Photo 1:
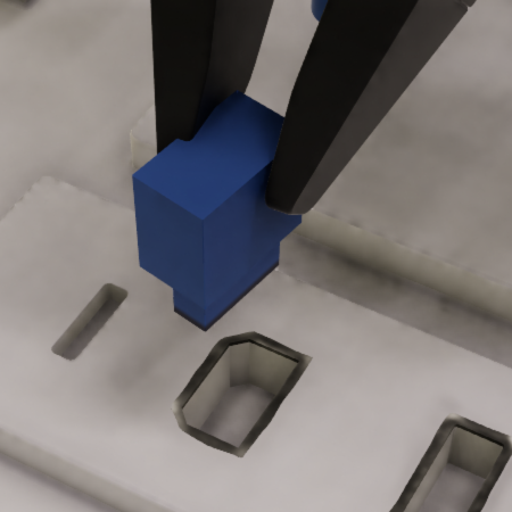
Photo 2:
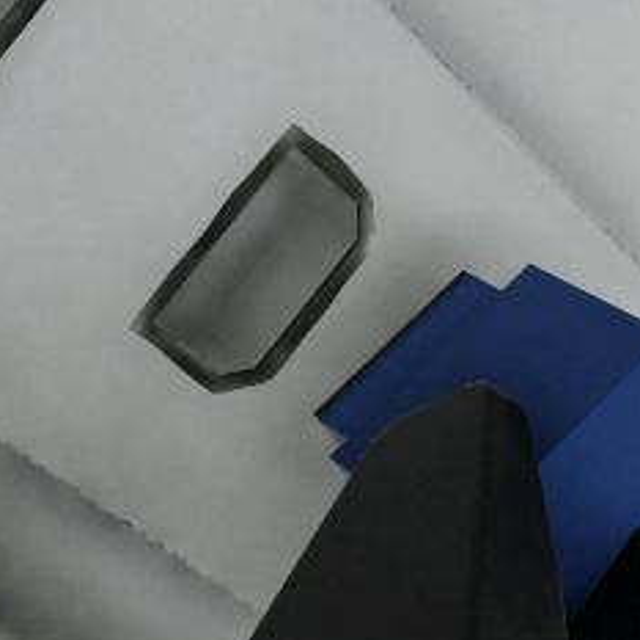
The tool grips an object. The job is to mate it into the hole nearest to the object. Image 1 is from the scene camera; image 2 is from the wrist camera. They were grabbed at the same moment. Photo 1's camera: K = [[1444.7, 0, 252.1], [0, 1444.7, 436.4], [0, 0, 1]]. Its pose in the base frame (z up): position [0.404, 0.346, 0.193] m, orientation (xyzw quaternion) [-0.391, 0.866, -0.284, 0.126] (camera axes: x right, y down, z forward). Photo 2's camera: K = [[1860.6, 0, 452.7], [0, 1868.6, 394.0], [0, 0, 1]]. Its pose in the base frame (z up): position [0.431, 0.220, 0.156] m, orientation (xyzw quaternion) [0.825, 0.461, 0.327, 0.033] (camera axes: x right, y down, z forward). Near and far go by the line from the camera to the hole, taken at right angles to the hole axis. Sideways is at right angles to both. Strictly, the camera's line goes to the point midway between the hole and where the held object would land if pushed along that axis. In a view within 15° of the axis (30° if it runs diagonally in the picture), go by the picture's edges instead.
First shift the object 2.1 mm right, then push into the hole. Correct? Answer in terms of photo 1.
Not yet. Roll the object 10° counterclockwise, as seen from its rear end. Then make that move, and guide it straight in.

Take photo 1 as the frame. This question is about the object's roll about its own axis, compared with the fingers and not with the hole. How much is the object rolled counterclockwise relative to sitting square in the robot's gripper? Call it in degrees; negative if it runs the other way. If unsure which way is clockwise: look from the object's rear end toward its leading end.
-14
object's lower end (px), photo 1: [221, 284]
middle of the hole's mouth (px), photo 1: [237, 388]
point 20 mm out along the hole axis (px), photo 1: [236, 304]
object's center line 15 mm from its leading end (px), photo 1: [221, 211]
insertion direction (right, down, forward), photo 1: [0.00, 0.59, 0.81]
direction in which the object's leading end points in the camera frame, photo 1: [-0.01, 0.57, 0.82]
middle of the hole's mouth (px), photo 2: [267, 270]
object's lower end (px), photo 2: [414, 374]
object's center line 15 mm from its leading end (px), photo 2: [515, 440]
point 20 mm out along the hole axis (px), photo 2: [375, 346]
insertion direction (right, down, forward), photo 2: [-0.51, -0.36, 0.78]
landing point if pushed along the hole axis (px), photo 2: [286, 283]
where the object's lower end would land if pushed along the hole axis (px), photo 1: [223, 383]

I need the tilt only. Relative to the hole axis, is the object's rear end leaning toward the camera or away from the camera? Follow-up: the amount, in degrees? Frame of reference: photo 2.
1° toward

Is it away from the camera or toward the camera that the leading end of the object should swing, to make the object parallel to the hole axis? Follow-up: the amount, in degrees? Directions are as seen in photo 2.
1° toward
